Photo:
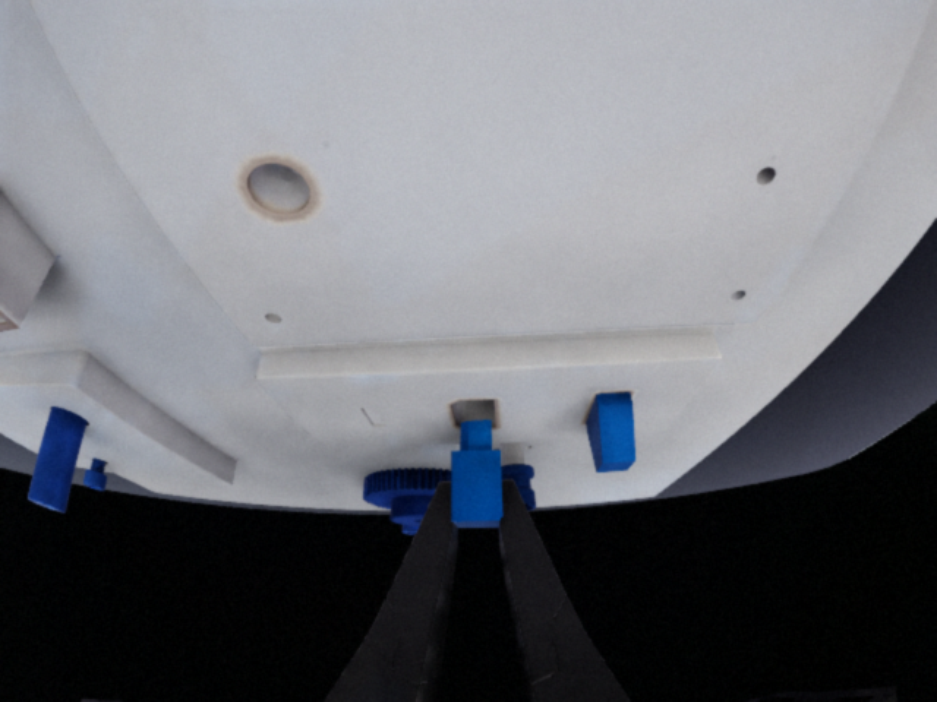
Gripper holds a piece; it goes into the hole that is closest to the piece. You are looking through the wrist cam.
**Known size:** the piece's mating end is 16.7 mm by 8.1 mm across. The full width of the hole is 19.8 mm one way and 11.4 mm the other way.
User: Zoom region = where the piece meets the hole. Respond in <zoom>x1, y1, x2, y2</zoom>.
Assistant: <zoom>380, 380, 560, 560</zoom>
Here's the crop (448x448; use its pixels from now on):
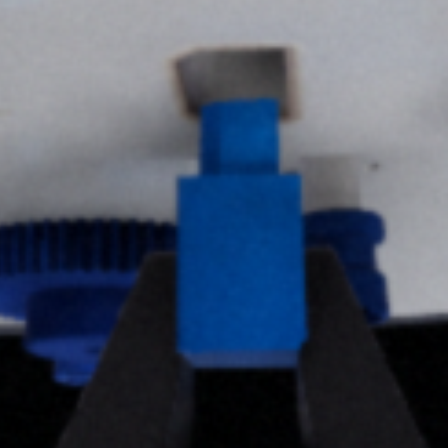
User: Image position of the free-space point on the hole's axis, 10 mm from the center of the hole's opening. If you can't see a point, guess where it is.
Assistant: (236, 174)
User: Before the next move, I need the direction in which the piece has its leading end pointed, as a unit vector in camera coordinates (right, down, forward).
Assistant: [-0.01, -0.89, 0.45]
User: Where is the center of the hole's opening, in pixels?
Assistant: (234, 88)
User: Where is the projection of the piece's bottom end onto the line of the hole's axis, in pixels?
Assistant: (235, 121)
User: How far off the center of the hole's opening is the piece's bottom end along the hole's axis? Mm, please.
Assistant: 4.0 mm
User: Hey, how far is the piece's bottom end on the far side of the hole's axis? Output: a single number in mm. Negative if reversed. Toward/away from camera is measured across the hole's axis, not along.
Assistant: 0.4
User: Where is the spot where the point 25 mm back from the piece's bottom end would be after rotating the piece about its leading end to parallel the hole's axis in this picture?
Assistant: (243, 349)
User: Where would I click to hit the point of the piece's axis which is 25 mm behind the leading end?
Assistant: (242, 352)
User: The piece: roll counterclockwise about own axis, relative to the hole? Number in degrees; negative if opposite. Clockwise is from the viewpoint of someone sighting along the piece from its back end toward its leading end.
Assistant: -3.7
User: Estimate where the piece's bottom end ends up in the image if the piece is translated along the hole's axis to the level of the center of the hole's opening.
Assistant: (237, 89)
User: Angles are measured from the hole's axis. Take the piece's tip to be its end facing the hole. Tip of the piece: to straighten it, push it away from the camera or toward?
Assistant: Away
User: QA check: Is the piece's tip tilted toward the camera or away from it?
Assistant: The tip is tilted 4.2° toward the camera.
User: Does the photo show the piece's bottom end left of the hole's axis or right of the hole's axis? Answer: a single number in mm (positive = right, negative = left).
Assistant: 0.3
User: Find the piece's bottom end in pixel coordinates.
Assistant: (238, 123)
